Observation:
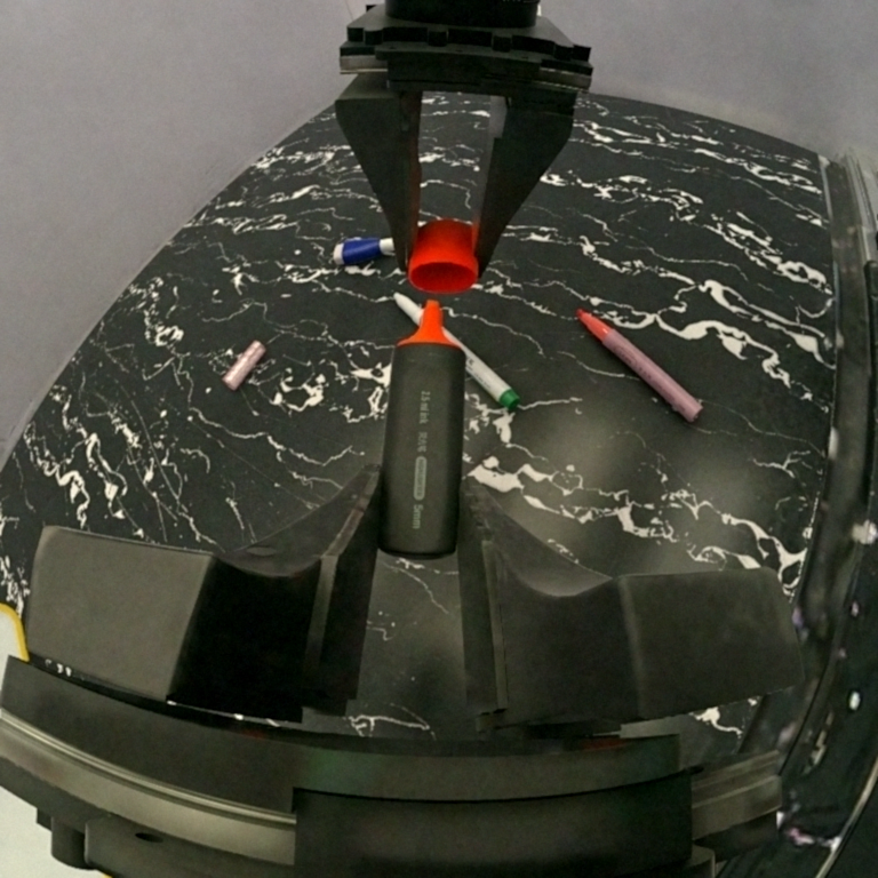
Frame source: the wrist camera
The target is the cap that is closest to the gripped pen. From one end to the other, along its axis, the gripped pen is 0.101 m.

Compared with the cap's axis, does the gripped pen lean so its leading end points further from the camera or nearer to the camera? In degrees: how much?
5° nearer

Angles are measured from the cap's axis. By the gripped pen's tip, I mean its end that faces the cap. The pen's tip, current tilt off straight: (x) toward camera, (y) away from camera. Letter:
x

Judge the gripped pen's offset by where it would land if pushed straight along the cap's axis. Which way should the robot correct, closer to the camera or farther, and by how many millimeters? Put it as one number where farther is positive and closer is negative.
-10.1 mm

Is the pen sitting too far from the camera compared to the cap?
Yes

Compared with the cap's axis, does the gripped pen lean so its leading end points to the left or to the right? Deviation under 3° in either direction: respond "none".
none

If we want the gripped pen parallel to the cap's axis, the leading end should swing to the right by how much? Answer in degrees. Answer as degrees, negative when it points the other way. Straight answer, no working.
0

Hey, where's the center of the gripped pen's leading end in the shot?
(433, 300)

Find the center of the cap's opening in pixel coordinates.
(443, 277)

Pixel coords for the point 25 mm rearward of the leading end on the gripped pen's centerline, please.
(429, 349)

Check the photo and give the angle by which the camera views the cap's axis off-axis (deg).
40

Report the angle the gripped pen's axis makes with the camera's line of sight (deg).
48

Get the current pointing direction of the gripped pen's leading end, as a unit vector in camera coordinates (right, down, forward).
[0.05, -0.91, 0.42]

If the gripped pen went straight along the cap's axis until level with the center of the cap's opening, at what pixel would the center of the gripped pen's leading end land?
(433, 295)
